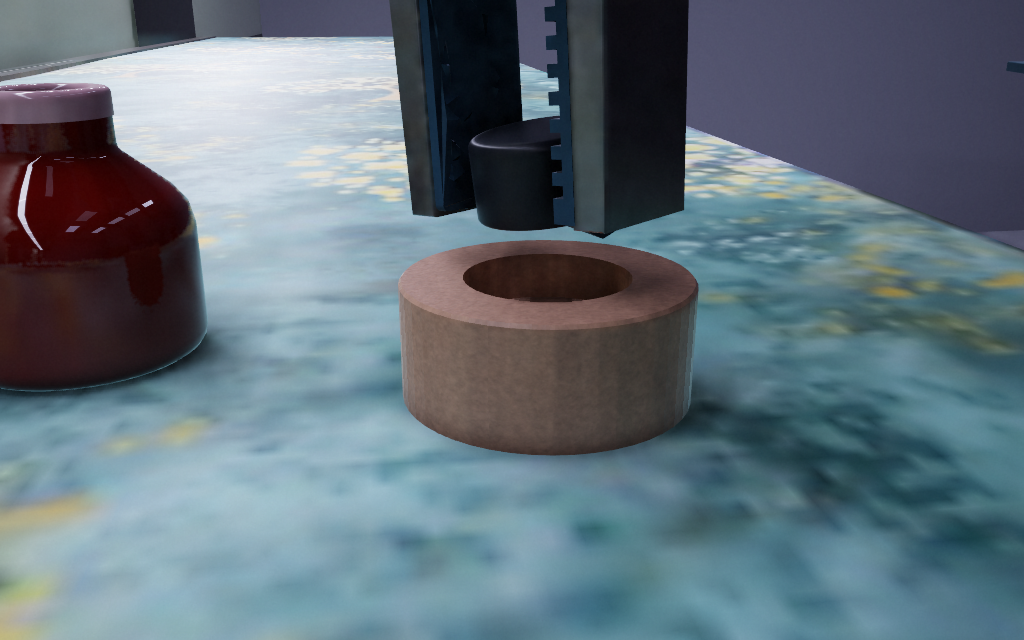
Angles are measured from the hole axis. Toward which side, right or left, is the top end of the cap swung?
left
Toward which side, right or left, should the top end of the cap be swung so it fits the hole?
right
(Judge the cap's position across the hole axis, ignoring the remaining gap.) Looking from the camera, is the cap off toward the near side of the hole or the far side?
Far side
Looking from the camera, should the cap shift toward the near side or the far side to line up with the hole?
Near side
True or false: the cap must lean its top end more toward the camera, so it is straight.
False
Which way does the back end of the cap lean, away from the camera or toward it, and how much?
Toward the camera, 3 degrees.
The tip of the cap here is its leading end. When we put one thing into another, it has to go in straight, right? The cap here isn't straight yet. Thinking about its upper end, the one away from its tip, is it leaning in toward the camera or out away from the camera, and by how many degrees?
In toward the camera, 3 degrees.
